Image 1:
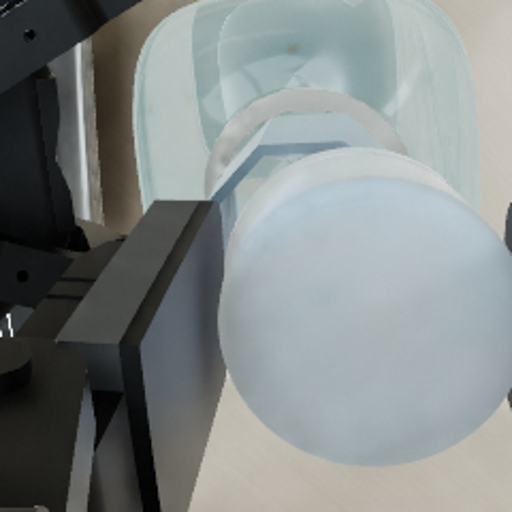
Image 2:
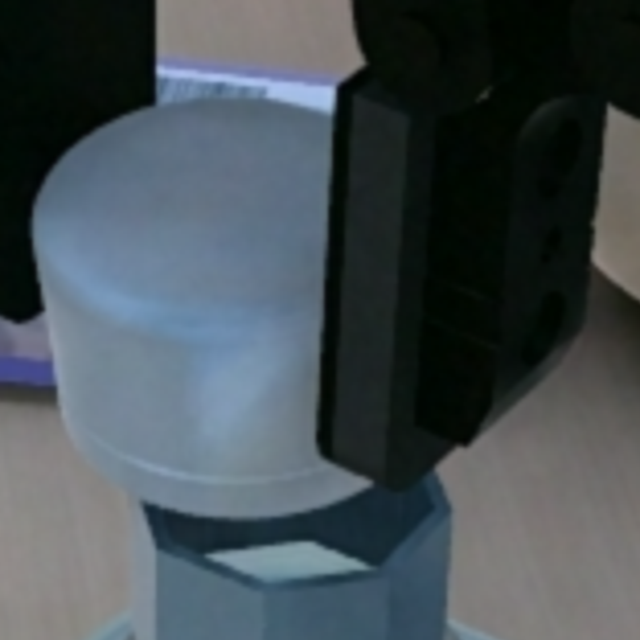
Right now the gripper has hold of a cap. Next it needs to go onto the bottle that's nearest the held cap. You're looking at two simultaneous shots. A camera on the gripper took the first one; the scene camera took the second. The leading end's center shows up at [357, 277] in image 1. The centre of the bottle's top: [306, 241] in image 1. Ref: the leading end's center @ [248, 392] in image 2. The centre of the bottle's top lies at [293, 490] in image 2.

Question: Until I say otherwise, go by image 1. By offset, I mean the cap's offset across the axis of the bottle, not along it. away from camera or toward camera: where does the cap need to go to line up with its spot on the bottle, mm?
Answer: toward camera, 1.7 mm
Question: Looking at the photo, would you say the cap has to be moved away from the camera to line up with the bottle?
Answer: No
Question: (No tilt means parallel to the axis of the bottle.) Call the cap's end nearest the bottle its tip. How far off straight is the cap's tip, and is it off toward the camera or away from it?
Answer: 5.4°, away from the camera
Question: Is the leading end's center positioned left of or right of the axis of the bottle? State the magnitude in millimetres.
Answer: 6.6 mm right
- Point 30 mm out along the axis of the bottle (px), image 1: [287, 349]
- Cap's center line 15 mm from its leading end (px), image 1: [357, 320]
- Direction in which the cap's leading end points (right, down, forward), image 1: [-0.03, -0.15, 0.99]
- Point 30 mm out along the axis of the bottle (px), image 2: [304, 198]
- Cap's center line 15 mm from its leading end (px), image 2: [242, 256]
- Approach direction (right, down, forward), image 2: [-0.05, 0.81, 0.59]
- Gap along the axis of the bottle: 6.1 mm
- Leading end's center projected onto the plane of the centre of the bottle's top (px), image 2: [247, 449]
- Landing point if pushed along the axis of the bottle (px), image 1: [357, 259]
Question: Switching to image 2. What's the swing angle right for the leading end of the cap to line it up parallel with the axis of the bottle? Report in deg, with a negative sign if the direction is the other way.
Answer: -3.3
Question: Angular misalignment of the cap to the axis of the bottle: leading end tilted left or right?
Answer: Right
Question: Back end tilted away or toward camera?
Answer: toward
